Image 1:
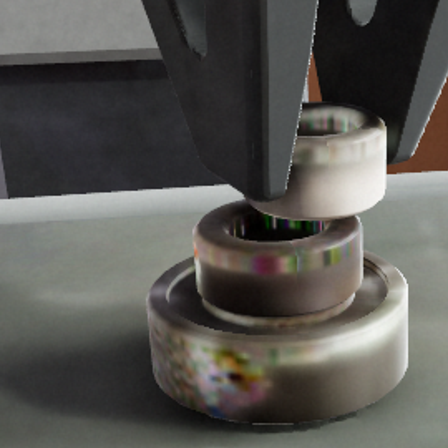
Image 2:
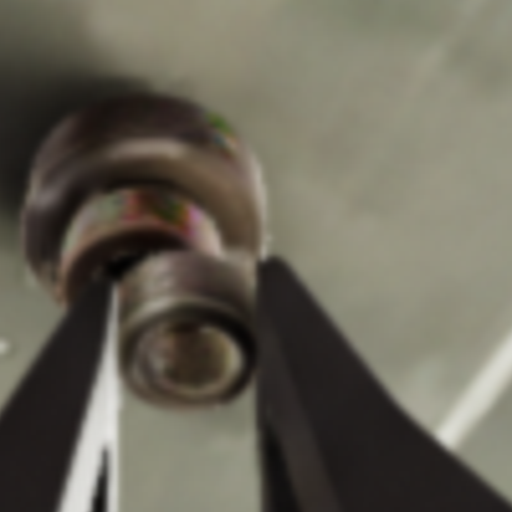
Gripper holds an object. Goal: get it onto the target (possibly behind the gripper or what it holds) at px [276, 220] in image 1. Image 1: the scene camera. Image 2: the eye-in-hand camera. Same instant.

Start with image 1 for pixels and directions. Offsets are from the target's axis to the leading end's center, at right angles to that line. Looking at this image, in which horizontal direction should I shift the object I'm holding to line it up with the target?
To the left.

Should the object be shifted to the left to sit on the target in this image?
Yes

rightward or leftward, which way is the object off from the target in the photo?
rightward

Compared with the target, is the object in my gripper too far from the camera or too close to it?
It's too far from the camera.
